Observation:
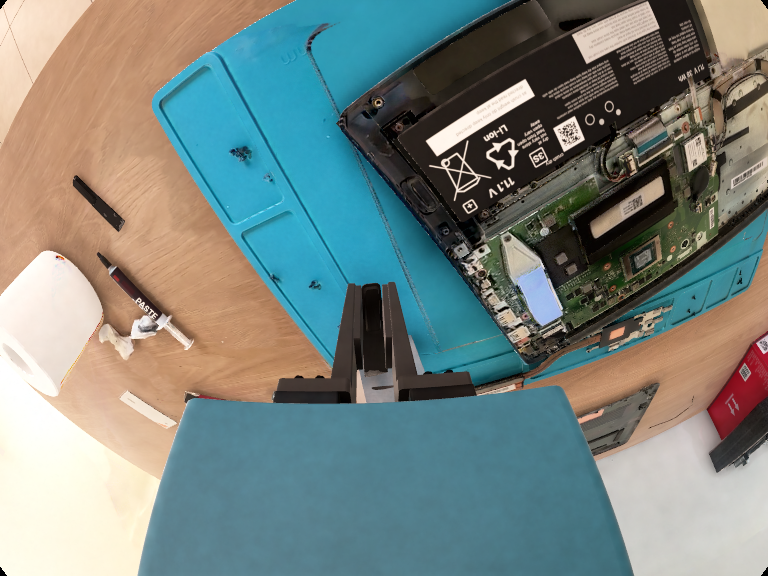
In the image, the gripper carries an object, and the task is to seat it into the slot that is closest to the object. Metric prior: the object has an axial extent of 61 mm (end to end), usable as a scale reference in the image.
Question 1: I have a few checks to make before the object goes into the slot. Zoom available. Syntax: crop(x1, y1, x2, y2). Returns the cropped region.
crop(310, 280, 450, 420)
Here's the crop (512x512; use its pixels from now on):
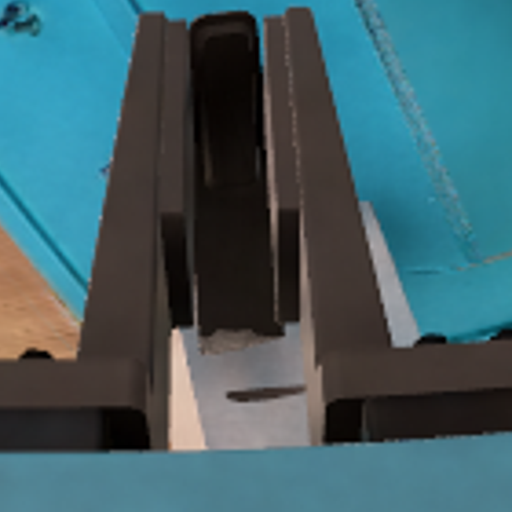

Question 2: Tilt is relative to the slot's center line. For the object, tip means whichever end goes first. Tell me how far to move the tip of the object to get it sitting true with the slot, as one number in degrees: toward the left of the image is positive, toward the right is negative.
12.9°

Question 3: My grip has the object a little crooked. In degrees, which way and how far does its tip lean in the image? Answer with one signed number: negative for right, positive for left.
-12.9°

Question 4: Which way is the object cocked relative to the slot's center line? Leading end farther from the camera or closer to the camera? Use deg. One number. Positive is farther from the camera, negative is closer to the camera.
-16.6

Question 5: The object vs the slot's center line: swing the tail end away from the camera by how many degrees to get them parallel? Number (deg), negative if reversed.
-16.6

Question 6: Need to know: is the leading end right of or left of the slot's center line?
left

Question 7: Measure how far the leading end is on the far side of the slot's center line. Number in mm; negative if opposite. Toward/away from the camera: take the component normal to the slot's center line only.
-2

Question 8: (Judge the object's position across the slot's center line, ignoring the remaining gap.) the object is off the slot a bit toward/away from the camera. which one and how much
toward, 2 mm

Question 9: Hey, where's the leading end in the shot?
[241, 350]

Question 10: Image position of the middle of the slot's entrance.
[269, 393]

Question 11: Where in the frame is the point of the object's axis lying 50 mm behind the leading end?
[228, 81]

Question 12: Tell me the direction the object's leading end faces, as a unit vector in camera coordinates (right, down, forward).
[0.03, 0.94, 0.35]

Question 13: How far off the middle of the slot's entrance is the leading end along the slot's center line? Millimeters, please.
14 mm

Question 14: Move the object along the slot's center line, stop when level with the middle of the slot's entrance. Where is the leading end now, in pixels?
[232, 393]

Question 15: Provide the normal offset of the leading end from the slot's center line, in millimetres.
7 mm

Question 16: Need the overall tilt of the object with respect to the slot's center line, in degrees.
20.9°
